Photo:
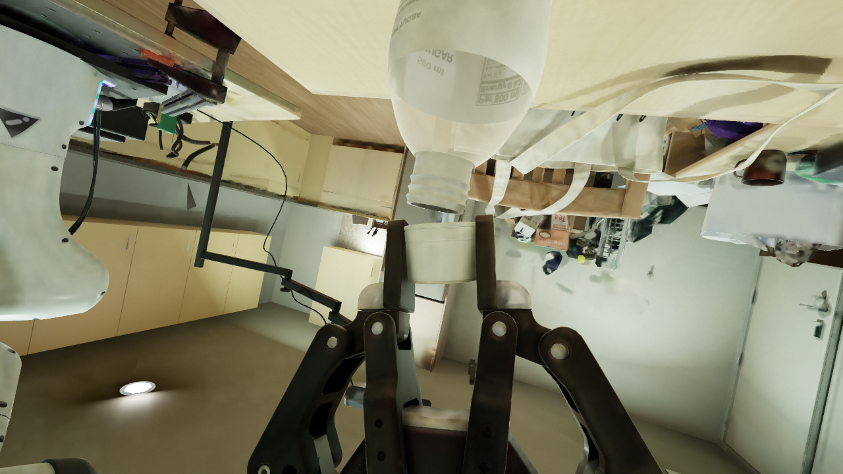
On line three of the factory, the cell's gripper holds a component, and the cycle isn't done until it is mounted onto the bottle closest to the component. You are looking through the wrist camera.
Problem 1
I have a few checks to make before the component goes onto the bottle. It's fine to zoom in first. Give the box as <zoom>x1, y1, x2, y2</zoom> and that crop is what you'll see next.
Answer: <zoom>370, 190, 500, 320</zoom>
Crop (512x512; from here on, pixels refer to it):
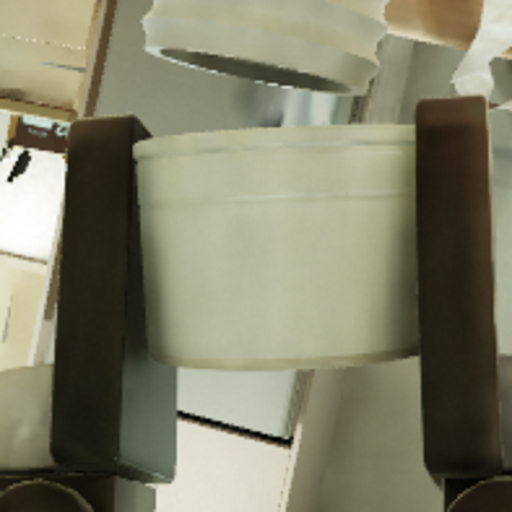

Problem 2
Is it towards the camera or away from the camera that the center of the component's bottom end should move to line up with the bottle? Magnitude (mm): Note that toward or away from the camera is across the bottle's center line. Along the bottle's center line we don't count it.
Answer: Unclear from this view: somewhere between 1 mm towards and 12 mm away. I'd look again from closer, or from another side.

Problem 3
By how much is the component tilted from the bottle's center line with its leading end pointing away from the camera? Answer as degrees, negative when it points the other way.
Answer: 1

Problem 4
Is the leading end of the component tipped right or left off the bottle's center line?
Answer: Left

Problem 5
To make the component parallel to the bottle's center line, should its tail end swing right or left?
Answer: Left

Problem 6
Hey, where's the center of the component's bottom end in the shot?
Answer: (281, 137)

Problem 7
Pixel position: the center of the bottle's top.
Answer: (255, 71)

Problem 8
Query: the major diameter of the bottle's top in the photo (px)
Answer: 227 px

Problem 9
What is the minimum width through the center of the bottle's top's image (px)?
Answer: 22 px

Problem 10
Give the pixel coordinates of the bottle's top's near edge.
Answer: (255, 59)

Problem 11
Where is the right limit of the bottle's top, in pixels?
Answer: (367, 94)

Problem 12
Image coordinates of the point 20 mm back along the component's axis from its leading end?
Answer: (290, 322)

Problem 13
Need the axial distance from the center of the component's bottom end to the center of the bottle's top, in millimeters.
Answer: 7 mm

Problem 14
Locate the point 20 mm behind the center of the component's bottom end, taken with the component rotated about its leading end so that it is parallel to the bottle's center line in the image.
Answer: (243, 318)

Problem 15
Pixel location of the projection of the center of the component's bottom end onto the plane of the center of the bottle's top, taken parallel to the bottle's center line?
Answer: (293, 76)

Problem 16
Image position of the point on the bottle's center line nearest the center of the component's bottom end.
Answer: (243, 130)
